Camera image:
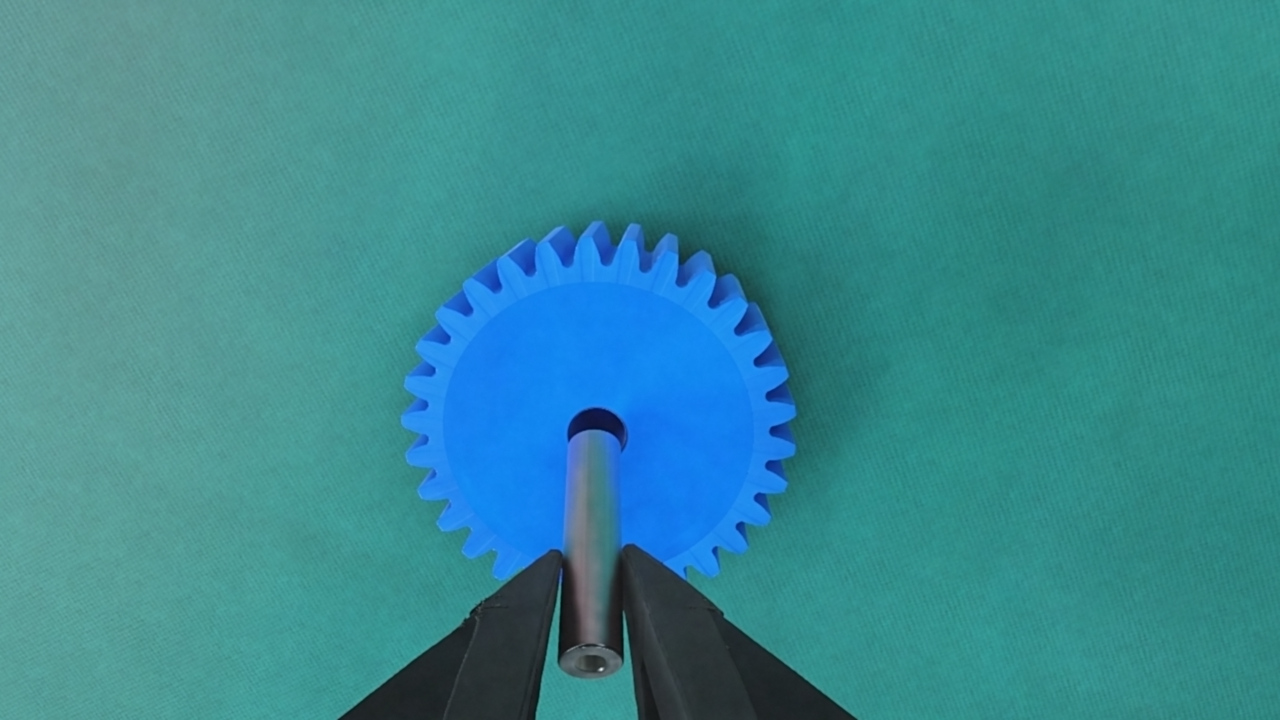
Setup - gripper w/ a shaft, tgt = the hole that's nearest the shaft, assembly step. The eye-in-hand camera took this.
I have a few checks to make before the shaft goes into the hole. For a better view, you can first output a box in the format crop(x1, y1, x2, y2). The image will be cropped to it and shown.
crop(450, 330, 720, 600)
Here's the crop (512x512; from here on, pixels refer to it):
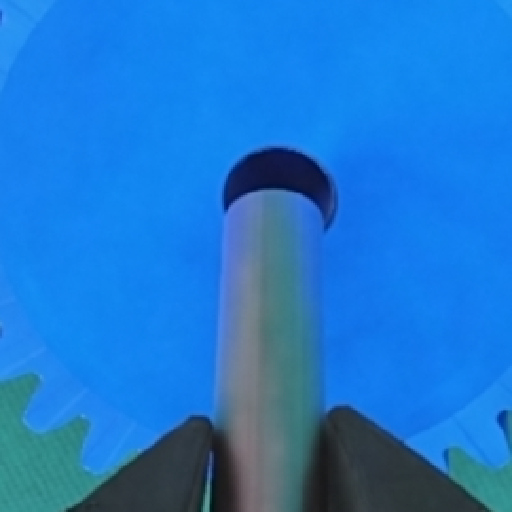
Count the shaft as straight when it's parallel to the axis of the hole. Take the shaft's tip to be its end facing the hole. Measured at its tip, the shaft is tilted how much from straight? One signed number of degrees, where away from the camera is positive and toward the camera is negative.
-23°
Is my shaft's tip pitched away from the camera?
No.
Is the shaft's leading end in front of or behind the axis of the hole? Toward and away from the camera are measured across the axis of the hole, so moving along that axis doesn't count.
in front
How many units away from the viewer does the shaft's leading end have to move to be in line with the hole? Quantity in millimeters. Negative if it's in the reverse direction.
2.3
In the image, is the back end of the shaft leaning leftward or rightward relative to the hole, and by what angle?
Rightward, 9°
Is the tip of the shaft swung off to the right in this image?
No.
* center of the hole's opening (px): [279, 200]
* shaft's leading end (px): [273, 221]
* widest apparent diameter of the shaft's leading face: 100 px
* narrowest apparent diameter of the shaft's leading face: 68 px
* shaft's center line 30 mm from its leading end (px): [270, 428]
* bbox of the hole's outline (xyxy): [226, 149, 333, 249]
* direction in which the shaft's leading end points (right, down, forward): [-0.03, -0.65, 0.76]
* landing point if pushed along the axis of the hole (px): [283, 183]
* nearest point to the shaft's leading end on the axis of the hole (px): [269, 239]
